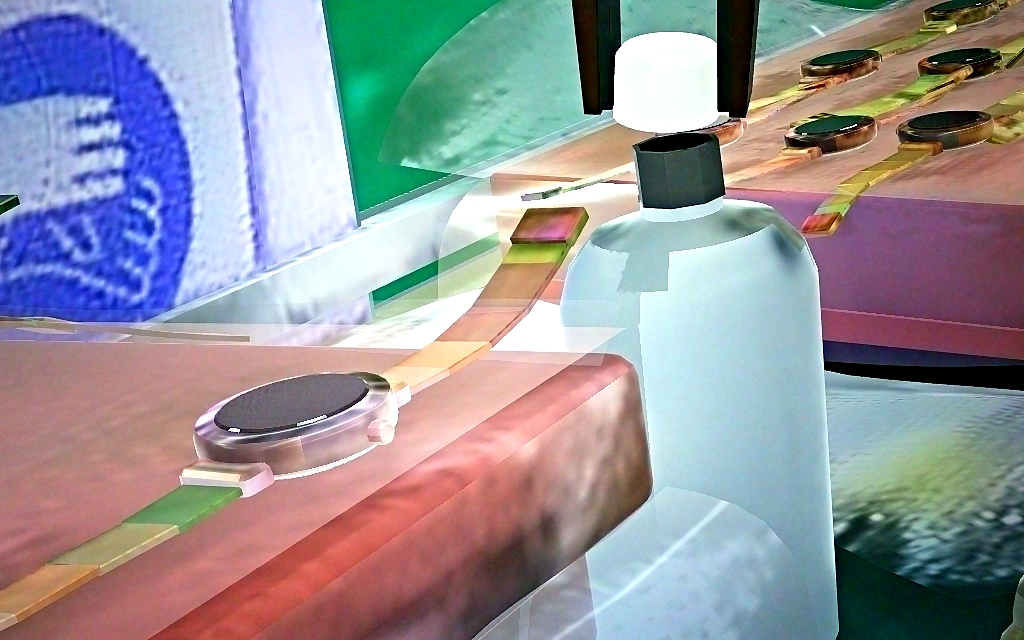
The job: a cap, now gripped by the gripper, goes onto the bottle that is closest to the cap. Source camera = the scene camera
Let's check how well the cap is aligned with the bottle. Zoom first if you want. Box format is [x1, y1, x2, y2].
[600, 0, 780, 180]
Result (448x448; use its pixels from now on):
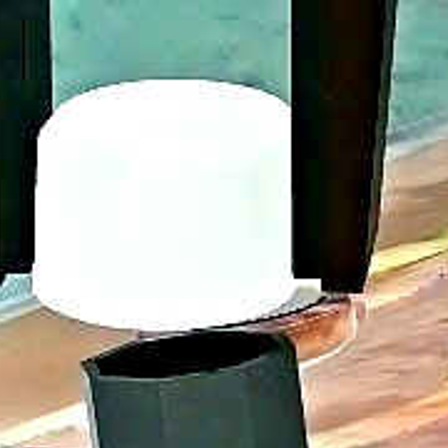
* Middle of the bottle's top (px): (185, 354)
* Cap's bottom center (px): (164, 283)
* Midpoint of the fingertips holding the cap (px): (171, 235)
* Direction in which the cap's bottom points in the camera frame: [0.03, 0.90, 0.44]
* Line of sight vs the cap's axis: 70 degrees
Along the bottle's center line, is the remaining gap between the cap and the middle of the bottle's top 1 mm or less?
No
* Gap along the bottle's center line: 7.0 mm
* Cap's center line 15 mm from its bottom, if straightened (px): (145, 144)
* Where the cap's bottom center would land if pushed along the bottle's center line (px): (172, 347)
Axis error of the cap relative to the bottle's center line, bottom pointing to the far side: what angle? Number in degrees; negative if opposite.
9
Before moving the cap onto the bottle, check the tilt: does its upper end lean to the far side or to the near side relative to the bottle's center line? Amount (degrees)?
Near side, 9 degrees
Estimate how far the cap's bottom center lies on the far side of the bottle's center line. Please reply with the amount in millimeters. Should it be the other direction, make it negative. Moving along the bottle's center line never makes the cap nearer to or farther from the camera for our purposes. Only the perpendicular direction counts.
4.3
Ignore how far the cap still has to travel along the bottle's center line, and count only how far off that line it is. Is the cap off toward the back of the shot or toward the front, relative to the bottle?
Toward the back
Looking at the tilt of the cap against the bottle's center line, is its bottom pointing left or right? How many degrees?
Left, 7 degrees
